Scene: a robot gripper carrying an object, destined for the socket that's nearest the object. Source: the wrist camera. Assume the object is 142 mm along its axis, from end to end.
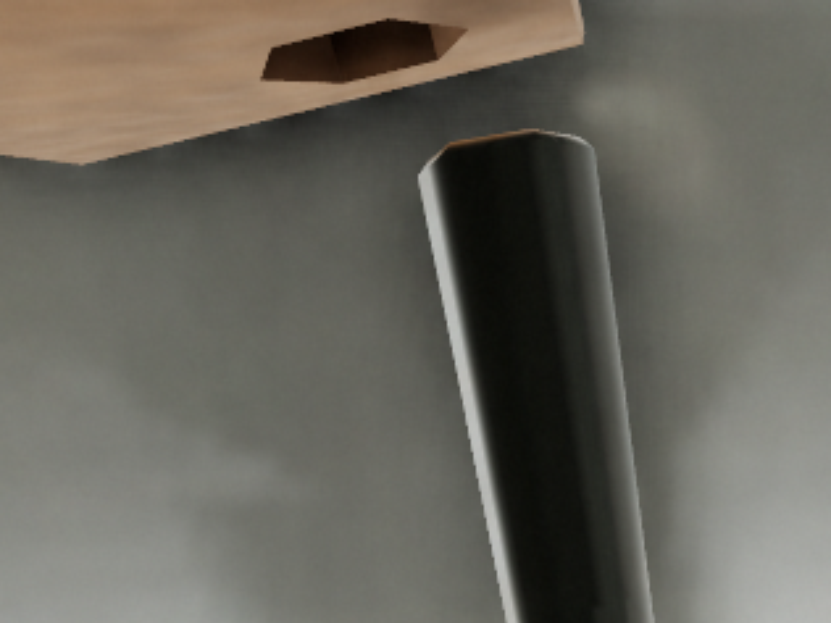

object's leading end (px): (503, 148)
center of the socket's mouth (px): (363, 54)
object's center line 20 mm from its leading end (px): (565, 534)
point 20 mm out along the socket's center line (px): (471, 439)
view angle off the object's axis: 80 degrees
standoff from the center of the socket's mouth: 5.7 mm
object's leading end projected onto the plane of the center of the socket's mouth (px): (471, 10)
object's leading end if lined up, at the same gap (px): (398, 179)
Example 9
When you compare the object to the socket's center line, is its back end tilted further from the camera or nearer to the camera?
nearer
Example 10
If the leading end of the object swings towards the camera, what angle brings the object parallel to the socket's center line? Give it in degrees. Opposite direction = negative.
4
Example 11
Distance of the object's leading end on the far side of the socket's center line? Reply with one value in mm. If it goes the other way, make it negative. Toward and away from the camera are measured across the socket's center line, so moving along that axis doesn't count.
-4.2
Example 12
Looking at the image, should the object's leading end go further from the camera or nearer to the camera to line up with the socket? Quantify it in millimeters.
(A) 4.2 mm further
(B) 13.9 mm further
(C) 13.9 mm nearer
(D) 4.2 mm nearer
A
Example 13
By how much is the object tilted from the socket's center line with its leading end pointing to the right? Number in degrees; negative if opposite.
4
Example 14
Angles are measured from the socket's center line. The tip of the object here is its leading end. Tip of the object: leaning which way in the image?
Right
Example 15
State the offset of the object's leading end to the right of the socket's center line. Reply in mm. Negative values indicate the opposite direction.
5.7
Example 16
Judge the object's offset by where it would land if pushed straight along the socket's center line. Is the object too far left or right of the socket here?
right
